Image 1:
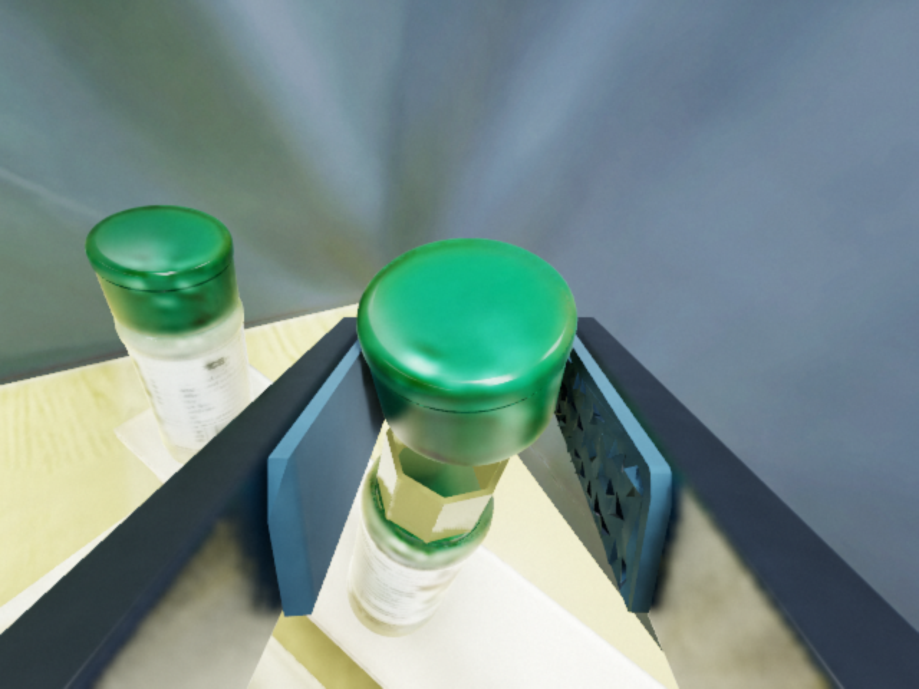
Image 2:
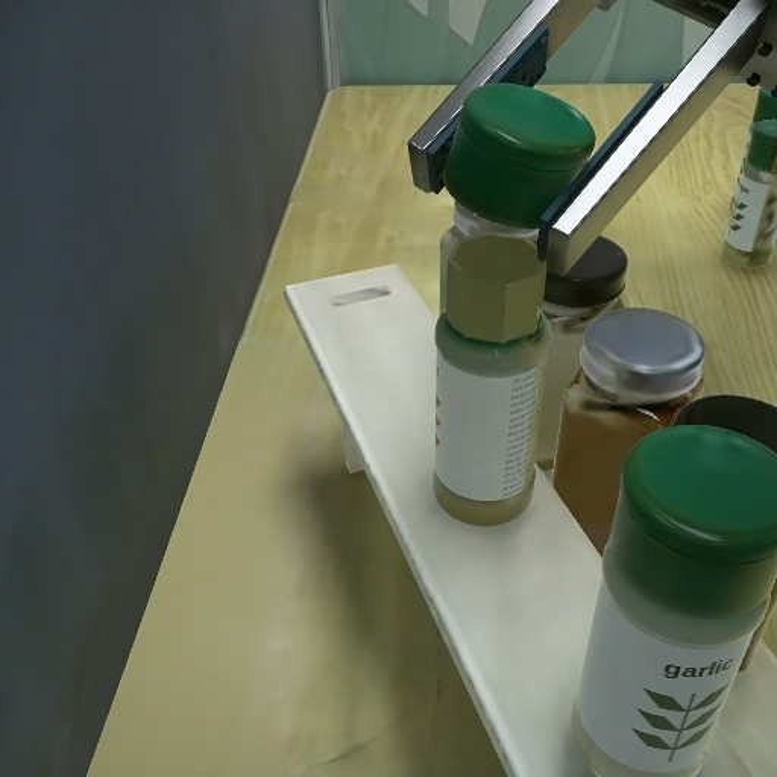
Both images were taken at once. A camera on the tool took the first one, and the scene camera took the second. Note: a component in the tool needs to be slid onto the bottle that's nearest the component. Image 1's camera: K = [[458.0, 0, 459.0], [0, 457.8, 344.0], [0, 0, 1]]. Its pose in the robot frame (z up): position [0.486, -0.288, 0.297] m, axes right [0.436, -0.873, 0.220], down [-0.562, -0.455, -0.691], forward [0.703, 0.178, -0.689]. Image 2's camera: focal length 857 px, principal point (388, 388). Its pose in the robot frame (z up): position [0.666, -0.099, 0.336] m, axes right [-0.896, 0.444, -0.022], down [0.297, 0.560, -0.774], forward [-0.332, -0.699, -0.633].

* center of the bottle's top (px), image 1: (449, 444)
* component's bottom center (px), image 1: (468, 385)
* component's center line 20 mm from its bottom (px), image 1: (466, 314)
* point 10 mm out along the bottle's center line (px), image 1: (459, 418)
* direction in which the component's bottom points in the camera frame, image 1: [0.03, 0.65, 0.76]
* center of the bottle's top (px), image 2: (498, 256)
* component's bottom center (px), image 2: (503, 192)
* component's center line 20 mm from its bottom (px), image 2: (528, 125)
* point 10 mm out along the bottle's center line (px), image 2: (500, 225)
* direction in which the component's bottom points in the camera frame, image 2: [-0.22, 0.70, 0.68]
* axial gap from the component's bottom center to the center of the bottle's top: 20.3 mm
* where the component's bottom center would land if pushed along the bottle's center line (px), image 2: (498, 257)
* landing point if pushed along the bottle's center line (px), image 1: (447, 442)
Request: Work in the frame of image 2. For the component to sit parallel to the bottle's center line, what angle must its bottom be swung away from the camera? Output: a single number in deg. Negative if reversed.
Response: -3
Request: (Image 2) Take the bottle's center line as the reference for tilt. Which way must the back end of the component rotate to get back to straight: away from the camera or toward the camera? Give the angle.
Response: Away from the camera, 3°
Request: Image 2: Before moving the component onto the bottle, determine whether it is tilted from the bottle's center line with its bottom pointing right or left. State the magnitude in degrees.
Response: left, 15 deg
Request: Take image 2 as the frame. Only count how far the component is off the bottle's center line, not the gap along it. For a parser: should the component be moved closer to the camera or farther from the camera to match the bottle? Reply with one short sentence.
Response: It should be moved farther from the camera.
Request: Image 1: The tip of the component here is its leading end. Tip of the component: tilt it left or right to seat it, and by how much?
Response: Left by 13°
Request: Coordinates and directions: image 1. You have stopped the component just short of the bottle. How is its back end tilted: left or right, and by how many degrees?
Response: Left, 13°
